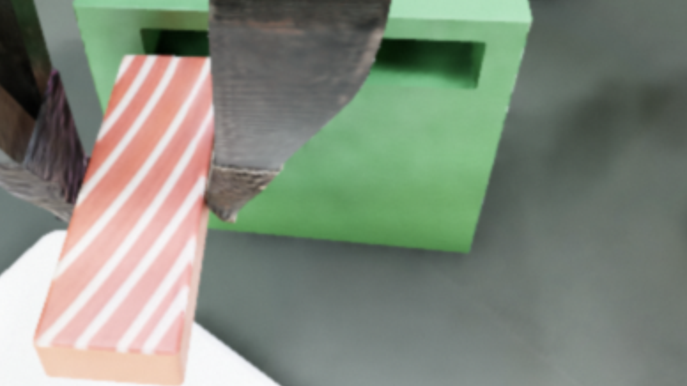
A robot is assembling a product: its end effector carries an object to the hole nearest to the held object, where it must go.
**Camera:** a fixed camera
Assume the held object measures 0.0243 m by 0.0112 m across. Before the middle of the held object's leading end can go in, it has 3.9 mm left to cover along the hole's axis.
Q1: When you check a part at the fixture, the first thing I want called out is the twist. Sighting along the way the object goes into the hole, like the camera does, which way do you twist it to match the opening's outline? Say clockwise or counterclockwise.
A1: counterclockwise

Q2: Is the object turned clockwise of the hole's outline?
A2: Yes.

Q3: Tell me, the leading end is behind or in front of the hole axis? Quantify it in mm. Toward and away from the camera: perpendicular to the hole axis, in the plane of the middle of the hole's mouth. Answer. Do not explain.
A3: behind, 4.5 mm

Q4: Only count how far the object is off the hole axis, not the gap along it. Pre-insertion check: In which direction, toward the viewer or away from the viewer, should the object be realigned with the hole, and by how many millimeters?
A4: Toward the viewer, 4.5 mm

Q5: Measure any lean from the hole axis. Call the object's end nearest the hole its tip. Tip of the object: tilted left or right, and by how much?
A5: Left by 3°

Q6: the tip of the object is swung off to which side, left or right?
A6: left

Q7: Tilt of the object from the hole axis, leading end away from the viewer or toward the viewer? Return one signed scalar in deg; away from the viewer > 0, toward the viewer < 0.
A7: 4

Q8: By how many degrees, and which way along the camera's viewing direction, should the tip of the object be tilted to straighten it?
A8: 4° toward the camera

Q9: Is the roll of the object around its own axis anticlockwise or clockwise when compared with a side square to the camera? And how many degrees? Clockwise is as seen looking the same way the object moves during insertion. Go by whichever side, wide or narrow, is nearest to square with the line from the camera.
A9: anticlockwise, 14°
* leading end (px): [175, 72]
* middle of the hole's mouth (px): [199, 53]
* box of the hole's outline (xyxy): [139, 28, 258, 78]
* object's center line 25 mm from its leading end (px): [158, 148]
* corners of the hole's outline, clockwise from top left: [139, 28], [255, 32], [258, 78], [148, 72]
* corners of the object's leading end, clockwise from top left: [123, 52], [225, 56], [227, 91], [129, 88]
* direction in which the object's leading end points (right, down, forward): [0.12, -0.66, 0.75]
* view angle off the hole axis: 44°
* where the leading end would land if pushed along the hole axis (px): [179, 61]
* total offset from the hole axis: 6.2 mm
